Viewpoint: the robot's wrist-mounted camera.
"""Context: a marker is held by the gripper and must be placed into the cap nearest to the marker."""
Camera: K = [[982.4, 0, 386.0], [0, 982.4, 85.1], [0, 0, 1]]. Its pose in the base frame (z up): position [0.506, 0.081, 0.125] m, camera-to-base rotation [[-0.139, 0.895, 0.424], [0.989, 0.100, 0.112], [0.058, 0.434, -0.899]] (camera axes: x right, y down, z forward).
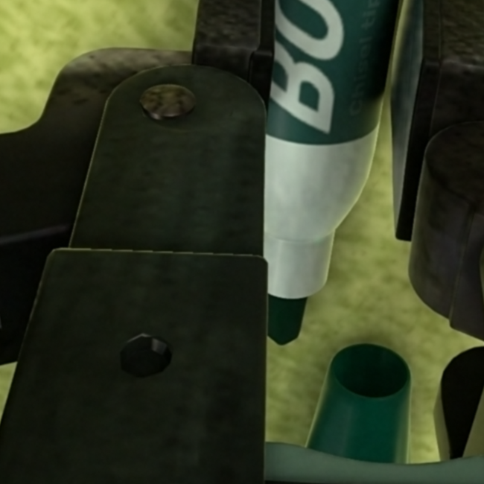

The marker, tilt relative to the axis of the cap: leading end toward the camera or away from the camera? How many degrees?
Away, 2.7 deg
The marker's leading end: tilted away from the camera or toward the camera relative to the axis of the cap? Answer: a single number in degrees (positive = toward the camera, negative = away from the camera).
-2.7
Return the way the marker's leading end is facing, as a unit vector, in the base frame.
[1.00, 0.00, -0.05]
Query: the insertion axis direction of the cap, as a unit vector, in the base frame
[1.00, 0.00, 0.00]
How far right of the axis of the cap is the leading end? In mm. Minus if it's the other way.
-13
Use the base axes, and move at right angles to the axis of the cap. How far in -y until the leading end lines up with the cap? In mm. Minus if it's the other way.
-14
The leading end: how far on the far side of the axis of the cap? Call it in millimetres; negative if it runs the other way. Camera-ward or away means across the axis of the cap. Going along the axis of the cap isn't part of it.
-6
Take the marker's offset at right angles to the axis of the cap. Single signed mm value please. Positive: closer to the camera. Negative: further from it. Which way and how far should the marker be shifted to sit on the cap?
-6
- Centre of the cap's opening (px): [370, 370]
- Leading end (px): [281, 341]
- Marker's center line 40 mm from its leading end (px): [310, 88]
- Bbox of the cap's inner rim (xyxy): [333, 345, 407, 397]
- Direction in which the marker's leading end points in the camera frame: [-0.14, 0.87, 0.47]
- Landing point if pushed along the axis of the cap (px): [276, 385]
